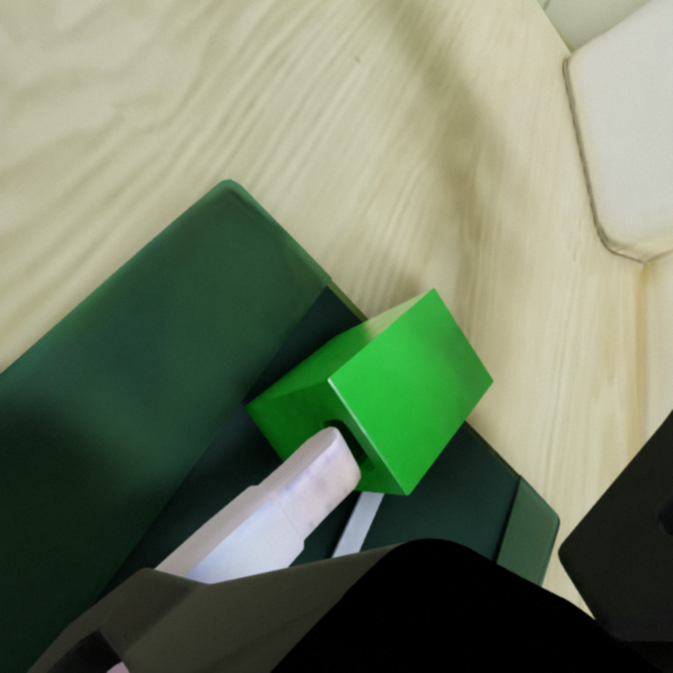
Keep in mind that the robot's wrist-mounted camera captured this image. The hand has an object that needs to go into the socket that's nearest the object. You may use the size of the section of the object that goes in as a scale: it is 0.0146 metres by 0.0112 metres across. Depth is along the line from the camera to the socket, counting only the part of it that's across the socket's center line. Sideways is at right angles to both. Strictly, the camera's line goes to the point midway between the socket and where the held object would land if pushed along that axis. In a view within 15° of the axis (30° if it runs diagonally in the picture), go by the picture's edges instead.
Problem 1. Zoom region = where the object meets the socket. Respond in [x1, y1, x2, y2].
[190, 350, 490, 650]
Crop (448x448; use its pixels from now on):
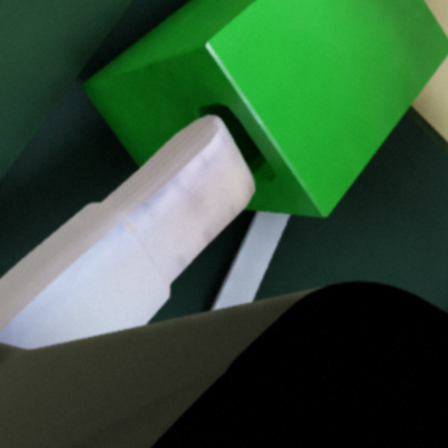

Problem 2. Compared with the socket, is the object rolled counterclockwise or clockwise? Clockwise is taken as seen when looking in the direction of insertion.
Clockwise

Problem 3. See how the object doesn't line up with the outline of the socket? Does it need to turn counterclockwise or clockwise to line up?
counterclockwise

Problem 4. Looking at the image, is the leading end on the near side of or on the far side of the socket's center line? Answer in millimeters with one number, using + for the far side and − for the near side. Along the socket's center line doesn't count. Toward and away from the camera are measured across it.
-2.2

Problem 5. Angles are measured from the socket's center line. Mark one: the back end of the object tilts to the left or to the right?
left

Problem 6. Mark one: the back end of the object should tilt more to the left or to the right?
right

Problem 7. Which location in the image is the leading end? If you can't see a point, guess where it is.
[231, 148]

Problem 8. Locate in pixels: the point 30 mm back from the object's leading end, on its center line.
[76, 299]

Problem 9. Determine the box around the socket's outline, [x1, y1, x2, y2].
[188, 102, 281, 181]

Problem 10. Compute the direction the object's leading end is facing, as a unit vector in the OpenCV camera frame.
[0.68, -0.49, 0.55]

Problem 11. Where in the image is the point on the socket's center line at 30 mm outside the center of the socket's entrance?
[89, 293]

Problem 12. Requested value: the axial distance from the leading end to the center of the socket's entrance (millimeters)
1.9 mm

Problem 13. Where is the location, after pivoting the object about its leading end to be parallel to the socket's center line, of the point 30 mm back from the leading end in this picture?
[81, 304]

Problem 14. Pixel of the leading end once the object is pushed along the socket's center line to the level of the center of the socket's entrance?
[238, 140]

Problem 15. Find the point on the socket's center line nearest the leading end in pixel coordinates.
[225, 151]
